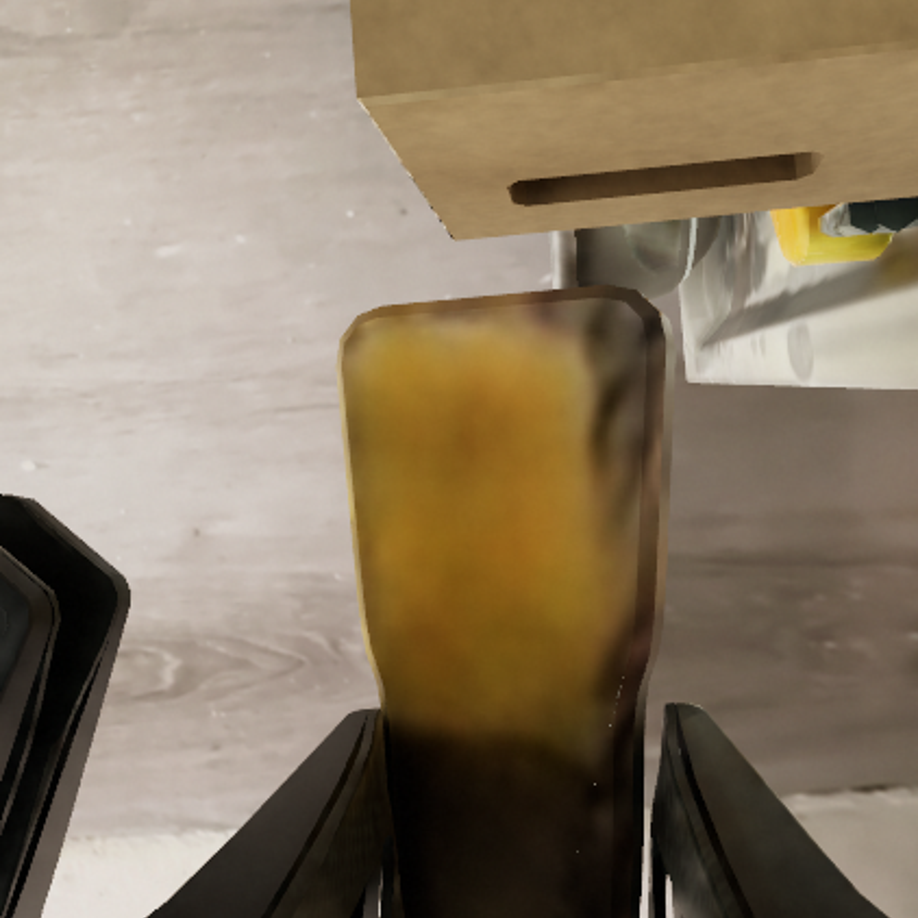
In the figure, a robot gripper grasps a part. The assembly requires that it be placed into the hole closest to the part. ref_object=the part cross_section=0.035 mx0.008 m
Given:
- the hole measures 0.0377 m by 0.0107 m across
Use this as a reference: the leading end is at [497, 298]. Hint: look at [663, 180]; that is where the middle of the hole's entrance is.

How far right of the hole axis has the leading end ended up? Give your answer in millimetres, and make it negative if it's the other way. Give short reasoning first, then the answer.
Leading end at [497, 298], hole at [663, 180]
Gap along the axis ≈ 16.5 mm
Pushed straight in, it lands at [485, 141]
Its miss has a component of 172.5 px left
Scale that way ≈ 8.88 px/mm
Offset = 172.5 / 8.88 = 19.4 mm
So: -19.4
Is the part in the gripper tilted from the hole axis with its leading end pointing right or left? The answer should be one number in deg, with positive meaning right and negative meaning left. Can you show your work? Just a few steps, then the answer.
Leading end at [497, 298]
50 mm back along its center line: [517, 801]
If it were straight, that would be at [537, 800]
The difference has a component of 19.5 px left
At about 10.14 px/mm, that's 19.5 / 10.14 = 1.9 mm
Its rear end leans asin(1.9 / 50) = 2° that way, so its leading end points right
So: 2
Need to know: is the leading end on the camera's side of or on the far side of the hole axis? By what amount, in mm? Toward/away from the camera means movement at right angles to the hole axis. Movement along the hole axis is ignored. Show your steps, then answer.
Leading end at [497, 298], hole at [663, 180]
Gap along the axis ≈ 16.5 mm
Pushed straight in, it lands at [485, 141]
Its miss has a component of 55.3 px towards the camera
Scale that way ≈ 2.9 px/mm
Offset = 55.3 / 2.9 = 19.1 mm
So: camera's side, 19.1 mm
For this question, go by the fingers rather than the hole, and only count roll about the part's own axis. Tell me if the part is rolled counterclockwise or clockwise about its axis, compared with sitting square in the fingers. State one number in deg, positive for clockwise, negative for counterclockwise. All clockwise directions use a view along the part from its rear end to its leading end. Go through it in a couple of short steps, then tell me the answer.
Across its leading end, its midline runs from [363, 312] to [645, 283]
Square in the fingers, that would run from [346, 304] to [648, 292]
So it's rolled about 18° counterclockwise
So: -18
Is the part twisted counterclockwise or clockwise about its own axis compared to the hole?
counterclockwise
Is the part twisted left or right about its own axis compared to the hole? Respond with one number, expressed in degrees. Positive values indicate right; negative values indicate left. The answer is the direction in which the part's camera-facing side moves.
-14
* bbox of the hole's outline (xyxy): [504, 149, 828, 207]
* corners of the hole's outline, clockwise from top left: [504, 182], [828, 149], [809, 178], [514, 207]
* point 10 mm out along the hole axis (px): [670, 260]
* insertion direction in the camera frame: [-0.08, -0.99, 0.08]
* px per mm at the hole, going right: 8.2
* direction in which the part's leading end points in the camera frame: [-0.04, -1.00, 0.07]
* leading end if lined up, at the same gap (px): [675, 313]
